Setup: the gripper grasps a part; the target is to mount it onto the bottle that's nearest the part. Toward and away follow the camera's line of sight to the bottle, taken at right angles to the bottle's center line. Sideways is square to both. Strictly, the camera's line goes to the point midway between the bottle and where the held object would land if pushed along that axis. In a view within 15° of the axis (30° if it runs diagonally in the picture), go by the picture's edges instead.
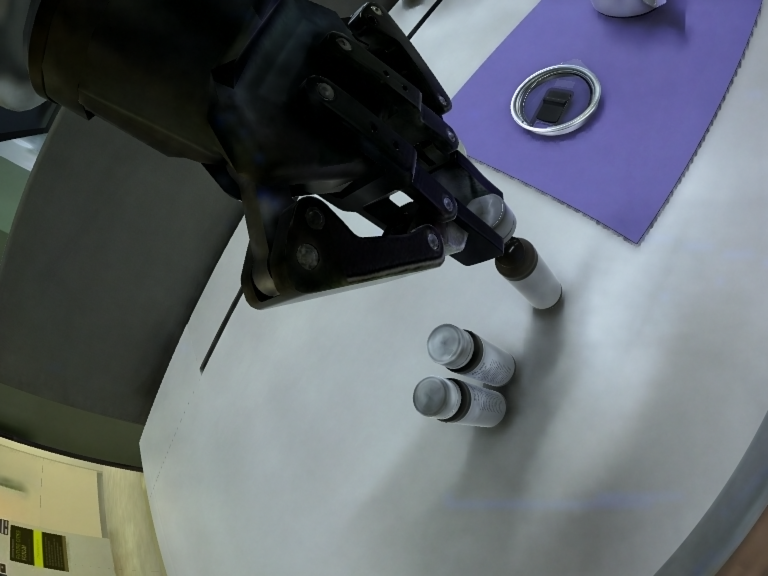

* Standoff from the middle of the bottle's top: 25.6 mm
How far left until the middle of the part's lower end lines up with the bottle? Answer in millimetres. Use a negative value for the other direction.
+2.9
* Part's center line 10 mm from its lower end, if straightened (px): (486, 216)
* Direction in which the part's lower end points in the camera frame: [0.63, 0.35, 0.69]
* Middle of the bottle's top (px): (507, 249)
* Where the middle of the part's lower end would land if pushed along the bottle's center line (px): (516, 250)
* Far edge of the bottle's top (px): (499, 240)
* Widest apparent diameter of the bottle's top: 30 px
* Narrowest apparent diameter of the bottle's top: 25 px
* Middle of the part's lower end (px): (495, 227)
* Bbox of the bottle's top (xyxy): [494, 236, 521, 264]
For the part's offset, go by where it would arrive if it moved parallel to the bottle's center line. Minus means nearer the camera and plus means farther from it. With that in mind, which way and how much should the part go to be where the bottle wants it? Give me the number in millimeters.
+4.0 mm
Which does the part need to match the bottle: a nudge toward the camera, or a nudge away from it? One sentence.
It needs a nudge away from the camera.
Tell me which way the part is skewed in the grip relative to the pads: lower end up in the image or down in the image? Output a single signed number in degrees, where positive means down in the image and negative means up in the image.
0
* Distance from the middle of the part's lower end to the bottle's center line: 5.0 mm
